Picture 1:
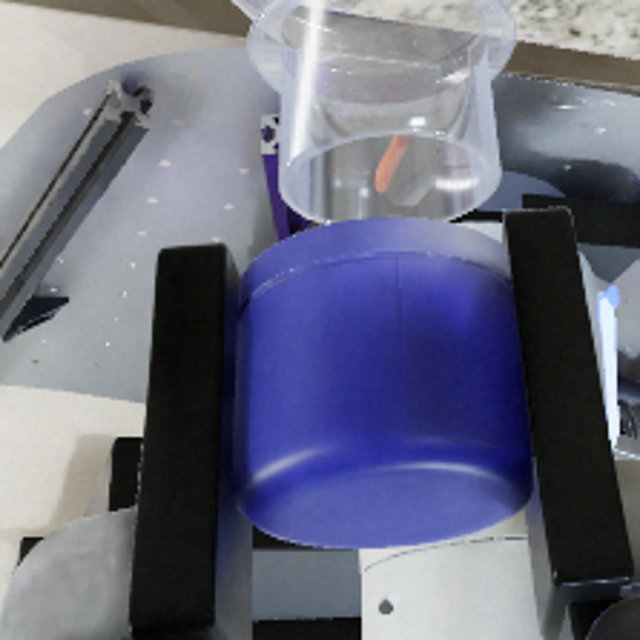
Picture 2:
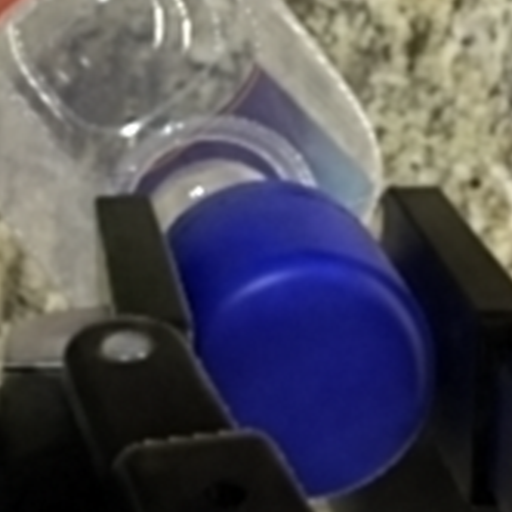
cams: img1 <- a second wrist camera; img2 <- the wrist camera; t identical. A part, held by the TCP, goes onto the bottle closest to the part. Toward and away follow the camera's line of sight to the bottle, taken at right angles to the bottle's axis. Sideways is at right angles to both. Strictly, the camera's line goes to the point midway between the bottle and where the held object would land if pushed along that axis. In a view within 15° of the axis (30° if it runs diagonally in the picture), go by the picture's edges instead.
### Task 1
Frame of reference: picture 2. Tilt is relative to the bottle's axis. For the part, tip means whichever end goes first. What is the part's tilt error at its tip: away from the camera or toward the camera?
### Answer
The tip is off by 4° toward the camera.
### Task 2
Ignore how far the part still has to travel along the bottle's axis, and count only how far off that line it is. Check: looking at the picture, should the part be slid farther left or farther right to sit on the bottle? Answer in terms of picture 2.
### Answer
Farther left
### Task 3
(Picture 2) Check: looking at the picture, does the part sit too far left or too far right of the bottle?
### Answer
Too far right
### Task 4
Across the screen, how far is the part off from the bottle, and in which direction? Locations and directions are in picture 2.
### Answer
2 mm to the right
